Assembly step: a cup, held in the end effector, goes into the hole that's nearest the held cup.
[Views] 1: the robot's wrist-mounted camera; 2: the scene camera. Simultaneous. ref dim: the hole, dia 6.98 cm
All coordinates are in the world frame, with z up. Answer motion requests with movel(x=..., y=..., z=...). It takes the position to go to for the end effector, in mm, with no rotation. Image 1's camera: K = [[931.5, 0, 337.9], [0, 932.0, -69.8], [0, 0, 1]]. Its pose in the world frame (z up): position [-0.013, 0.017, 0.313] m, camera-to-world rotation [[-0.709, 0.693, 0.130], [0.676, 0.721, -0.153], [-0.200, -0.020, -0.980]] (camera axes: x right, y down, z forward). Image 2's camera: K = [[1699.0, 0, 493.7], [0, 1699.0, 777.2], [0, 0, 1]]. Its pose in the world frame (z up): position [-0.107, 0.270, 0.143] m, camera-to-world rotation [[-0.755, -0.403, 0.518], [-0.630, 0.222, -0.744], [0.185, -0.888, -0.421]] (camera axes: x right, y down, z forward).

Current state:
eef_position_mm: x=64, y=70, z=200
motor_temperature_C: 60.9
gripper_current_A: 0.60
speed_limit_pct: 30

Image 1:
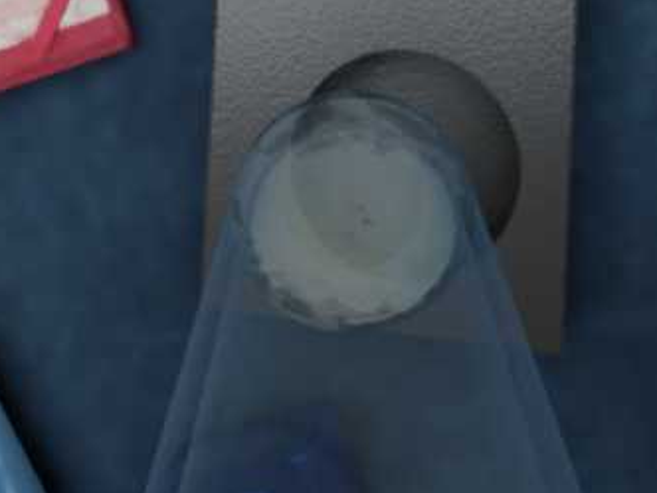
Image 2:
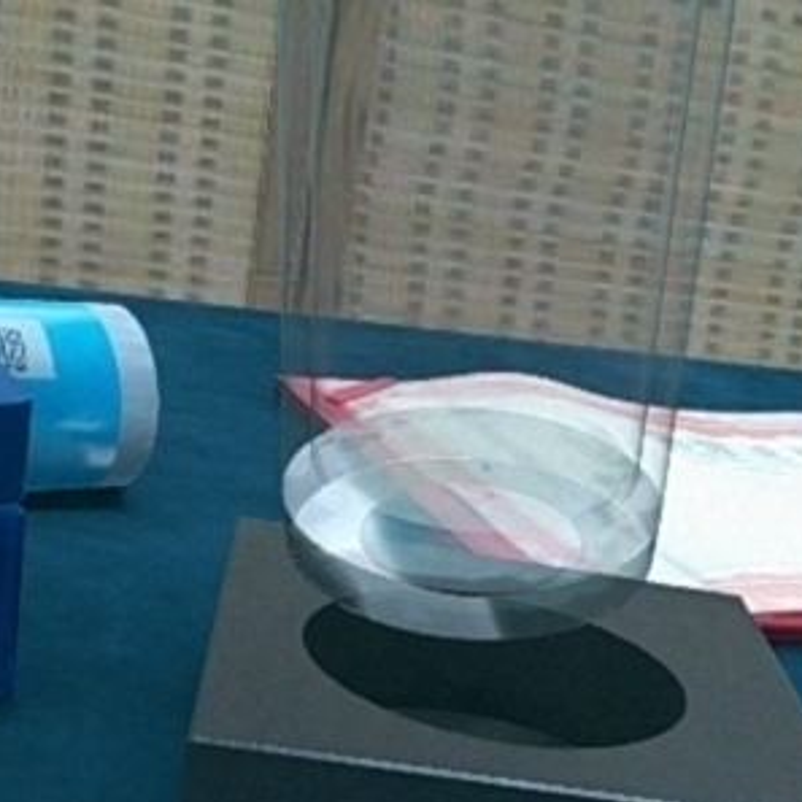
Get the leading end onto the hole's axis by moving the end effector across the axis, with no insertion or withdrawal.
movel(x=51, y=73, z=200)
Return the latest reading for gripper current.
0.60 A
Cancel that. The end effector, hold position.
movel(x=64, y=70, z=200)
